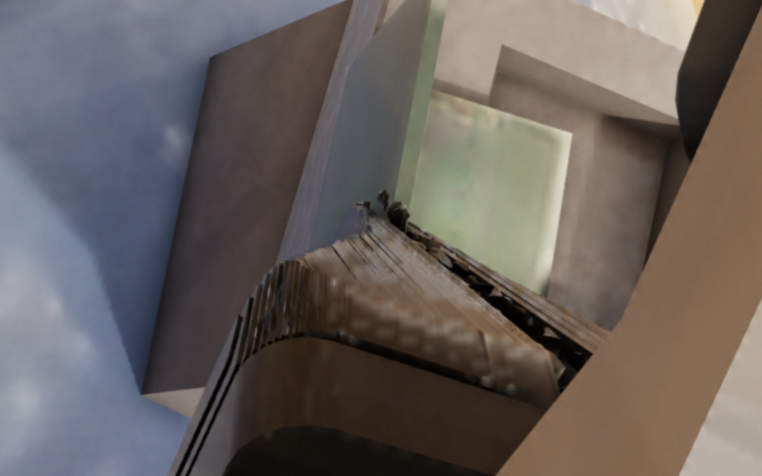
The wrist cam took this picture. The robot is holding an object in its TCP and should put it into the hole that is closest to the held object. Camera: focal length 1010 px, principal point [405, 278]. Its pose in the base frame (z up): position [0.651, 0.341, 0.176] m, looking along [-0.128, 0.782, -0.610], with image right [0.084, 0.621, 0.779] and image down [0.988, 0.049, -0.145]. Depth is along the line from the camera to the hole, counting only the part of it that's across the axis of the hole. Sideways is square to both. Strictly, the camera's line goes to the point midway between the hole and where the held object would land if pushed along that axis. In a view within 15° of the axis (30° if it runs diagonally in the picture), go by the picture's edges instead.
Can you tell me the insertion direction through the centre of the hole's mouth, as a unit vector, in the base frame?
[0.00, 0.53, -0.85]
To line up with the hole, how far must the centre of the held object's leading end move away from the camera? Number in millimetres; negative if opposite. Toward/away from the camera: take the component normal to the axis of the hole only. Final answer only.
29
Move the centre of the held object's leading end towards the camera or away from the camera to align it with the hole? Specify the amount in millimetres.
away, 29 mm
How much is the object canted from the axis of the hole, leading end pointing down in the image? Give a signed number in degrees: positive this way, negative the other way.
-1
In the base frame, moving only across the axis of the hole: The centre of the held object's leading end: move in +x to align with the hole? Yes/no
no
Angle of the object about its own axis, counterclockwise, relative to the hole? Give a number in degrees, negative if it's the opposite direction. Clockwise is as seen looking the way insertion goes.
5
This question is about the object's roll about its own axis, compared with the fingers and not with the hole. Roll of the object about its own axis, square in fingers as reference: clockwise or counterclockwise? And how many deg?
counterclockwise, 5°
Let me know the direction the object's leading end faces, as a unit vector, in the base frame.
[-0.02, 0.52, -0.85]
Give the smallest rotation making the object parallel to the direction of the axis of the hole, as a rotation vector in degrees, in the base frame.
[0, -1, -1]
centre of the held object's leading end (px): [438, 224]
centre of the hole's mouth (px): [579, 198]
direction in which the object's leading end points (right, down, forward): [-0.34, 0.13, 0.93]
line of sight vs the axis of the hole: 32°
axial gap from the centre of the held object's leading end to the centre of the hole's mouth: 1 mm
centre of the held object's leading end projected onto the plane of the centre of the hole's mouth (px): [435, 225]
